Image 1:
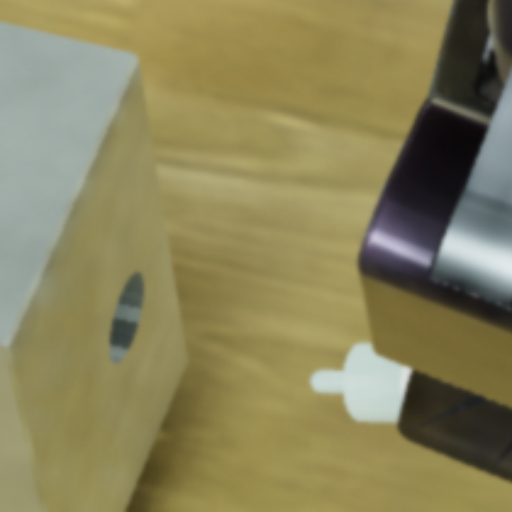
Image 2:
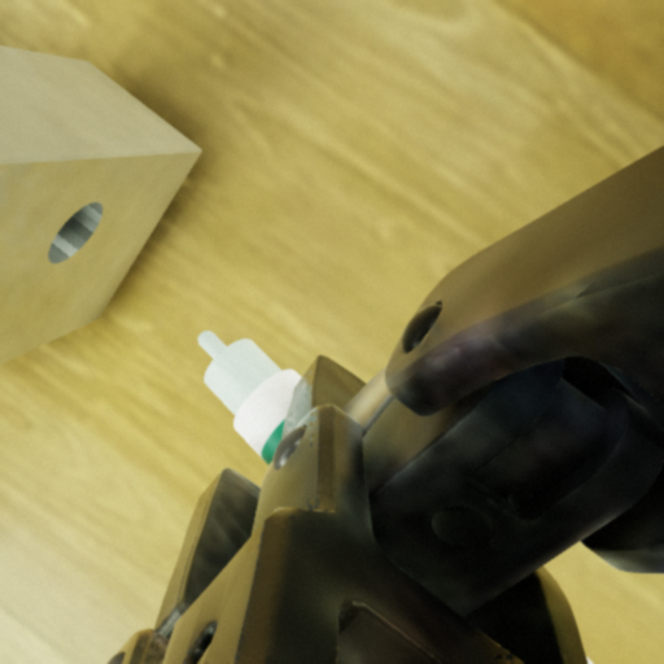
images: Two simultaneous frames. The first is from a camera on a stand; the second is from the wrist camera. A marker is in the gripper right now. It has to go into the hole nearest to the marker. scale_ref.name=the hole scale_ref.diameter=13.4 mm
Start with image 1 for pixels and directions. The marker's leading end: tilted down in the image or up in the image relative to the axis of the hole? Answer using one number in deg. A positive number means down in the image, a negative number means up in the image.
12

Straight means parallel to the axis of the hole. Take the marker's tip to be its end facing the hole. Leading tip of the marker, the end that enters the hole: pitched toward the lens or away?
Away

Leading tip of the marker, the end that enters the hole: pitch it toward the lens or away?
Toward the lens

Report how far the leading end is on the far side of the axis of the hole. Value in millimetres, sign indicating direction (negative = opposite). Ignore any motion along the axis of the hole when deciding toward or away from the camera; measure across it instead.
0.8
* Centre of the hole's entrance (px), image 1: (126, 317)
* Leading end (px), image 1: (312, 381)
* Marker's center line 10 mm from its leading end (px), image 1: (375, 382)
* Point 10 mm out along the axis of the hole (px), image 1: (192, 335)
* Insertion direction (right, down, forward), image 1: [-0.93, -0.22, 0.31]
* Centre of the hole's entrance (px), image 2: (76, 233)
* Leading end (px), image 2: (201, 333)
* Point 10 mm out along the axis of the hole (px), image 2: (120, 267)
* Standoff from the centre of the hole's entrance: 28.1 mm
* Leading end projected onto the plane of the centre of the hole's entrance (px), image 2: (78, 237)
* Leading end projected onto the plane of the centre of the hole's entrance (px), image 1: (124, 332)
